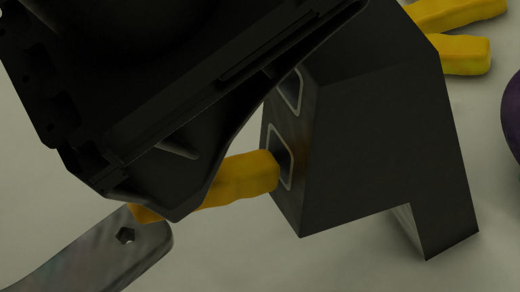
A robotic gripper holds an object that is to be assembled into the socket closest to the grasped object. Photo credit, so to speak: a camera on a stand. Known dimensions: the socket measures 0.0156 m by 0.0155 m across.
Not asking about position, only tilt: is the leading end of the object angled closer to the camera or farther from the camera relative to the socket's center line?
farther
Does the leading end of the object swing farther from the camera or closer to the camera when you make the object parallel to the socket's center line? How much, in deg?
3° closer
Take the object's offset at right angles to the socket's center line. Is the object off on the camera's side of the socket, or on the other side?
the other side
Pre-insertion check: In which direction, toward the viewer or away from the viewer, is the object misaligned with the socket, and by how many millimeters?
Away from the viewer, 2.6 mm
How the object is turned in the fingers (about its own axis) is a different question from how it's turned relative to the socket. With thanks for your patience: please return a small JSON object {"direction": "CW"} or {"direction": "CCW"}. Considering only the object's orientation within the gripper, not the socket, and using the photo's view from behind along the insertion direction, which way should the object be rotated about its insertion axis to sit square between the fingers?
{"direction": "CW"}
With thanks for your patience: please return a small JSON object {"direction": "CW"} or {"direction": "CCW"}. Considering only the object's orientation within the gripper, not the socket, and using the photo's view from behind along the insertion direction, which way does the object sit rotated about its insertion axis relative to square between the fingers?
{"direction": "CCW"}
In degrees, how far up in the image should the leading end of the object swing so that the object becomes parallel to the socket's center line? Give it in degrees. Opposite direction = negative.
+3
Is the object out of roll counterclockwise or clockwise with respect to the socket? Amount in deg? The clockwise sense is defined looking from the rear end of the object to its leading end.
1° counterclockwise
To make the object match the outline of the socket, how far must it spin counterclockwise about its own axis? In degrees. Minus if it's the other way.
-1
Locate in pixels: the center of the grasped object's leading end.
(274,168)
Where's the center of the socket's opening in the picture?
(279,156)
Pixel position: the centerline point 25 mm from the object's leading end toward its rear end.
(208,184)
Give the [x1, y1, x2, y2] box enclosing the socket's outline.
[267, 125, 291, 187]
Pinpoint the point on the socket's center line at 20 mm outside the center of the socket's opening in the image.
(226,173)
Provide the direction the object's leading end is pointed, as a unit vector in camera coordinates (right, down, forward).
[0.89, -0.21, 0.41]
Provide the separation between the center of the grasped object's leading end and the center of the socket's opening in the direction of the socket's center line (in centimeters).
0.21
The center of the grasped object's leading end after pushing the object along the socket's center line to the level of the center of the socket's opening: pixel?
(279,167)
